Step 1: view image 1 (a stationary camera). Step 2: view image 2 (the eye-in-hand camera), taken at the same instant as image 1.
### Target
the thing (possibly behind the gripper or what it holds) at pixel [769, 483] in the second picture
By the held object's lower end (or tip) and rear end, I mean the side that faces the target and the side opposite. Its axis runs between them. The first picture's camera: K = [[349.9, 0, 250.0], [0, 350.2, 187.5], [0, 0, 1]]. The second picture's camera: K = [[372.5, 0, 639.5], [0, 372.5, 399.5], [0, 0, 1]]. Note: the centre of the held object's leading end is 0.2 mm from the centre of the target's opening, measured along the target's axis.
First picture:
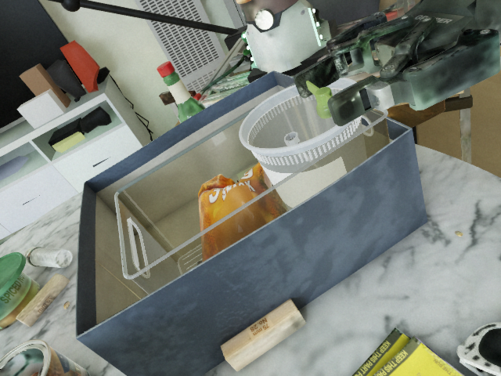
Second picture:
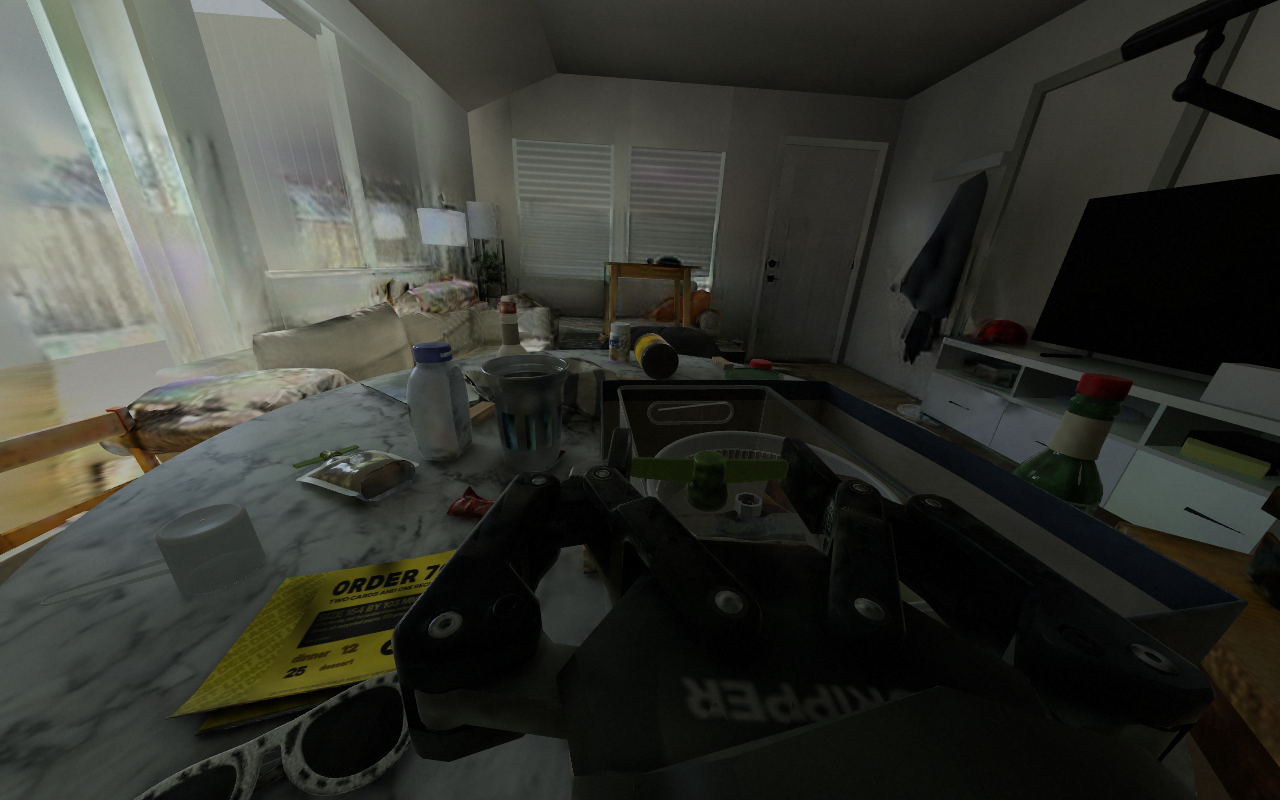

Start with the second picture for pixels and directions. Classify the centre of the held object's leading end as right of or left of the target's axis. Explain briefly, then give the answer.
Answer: Lower end at (705, 501), target at (769, 483)
Gap along the axis ≈ 0.2 mm
Pushed straight in, it lands at (705, 501)
Its miss has a component of 59.8 px left
Scale that way ≈ 2.32 px/mm
Offset = 59.8 / 2.32 = 25.8 mm
=> left
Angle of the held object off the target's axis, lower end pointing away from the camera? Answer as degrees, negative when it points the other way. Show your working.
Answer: If it were straight, the held object would be seen about 55° from end-on
It's seen about 54° from end-on
Its rear end leans 55 - 54 = 1° towards the camera, so its lower end points away from the camera
=> 1
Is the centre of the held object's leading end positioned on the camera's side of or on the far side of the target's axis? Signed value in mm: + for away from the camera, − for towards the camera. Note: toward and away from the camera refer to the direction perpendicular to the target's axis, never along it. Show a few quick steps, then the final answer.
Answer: The second picture: lower end at (705, 501), target at (769, 483)
The first picture: lower end at (328, 113), target at (297, 110)
Let g be the gap along the axis, d the offset away from the second picture's camera, and s the offset to the right in the second picture
s ≈ -25.8 mm
In the second picture it looks -14.1 mm out along the axis: 0.86 g + 0.5 d + 0.04 s = -14.1
In the first picture it looks 23.2 mm across the axis (right is positive): -0.99 d + 0.11 s = 23.2
Solving: g = 0.1 mm, d = -26.3 mm
=> -26.3
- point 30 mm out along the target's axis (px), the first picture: (285, 80)
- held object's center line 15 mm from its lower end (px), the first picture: (324, 98)
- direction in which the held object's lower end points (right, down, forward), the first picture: [0.37, 0.72, 0.59]
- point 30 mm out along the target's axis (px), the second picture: (780, 425)
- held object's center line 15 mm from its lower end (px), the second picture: (708, 471)
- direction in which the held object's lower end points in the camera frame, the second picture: [-0.02, 0.93, 0.37]
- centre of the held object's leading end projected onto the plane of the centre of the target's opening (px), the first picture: (328, 114)
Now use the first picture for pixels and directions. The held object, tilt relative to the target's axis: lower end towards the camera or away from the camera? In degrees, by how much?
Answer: 1 degree away
